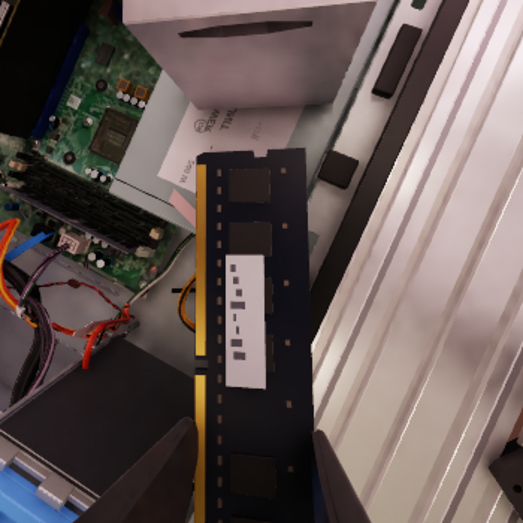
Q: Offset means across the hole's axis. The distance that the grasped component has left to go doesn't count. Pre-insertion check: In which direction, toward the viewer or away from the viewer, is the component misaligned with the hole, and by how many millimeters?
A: Away from the viewer, 14.7 mm
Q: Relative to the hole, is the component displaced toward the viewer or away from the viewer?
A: Away from the viewer
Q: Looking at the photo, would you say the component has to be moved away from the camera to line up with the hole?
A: No
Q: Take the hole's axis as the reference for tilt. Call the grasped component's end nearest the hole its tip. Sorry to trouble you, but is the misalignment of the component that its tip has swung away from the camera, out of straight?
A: Yes
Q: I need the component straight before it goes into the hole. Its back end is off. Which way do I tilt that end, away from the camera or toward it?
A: Away from the camera.
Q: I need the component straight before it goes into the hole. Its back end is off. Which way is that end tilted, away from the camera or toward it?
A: Toward the camera.
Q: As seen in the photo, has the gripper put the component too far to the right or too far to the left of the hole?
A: It has put it too far to the right.
